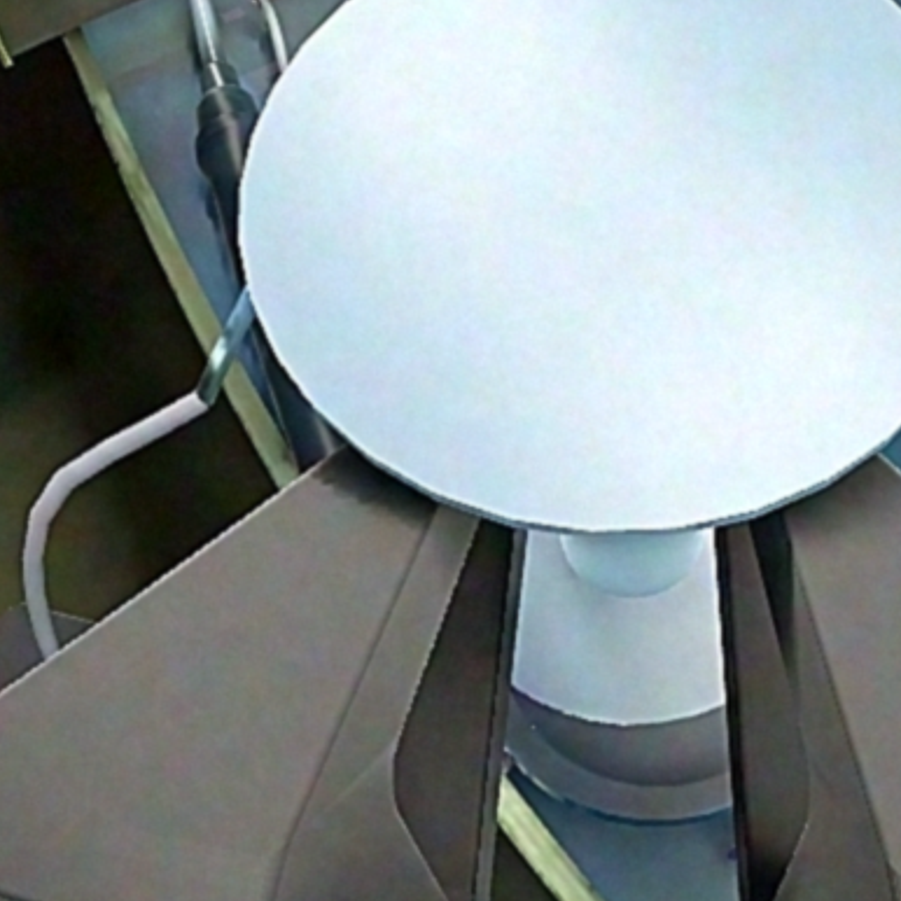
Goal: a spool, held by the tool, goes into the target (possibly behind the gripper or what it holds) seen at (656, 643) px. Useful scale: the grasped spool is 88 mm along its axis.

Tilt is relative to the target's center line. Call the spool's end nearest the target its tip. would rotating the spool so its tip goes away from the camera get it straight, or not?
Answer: no
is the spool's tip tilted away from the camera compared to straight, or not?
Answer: yes
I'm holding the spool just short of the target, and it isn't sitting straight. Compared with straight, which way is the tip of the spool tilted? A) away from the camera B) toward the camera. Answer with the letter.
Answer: A
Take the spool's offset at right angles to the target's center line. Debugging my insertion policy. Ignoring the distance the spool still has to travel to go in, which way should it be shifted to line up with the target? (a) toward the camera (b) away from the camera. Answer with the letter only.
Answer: b
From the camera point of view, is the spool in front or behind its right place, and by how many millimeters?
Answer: In front, 6.6 mm
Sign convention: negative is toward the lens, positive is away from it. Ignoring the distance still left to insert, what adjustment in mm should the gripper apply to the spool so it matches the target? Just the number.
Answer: 6.6
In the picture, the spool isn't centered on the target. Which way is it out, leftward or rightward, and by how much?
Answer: Leftward, 5.0 mm
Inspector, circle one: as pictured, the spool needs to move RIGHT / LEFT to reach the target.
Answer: Right
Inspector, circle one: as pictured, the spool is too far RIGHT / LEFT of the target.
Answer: Left
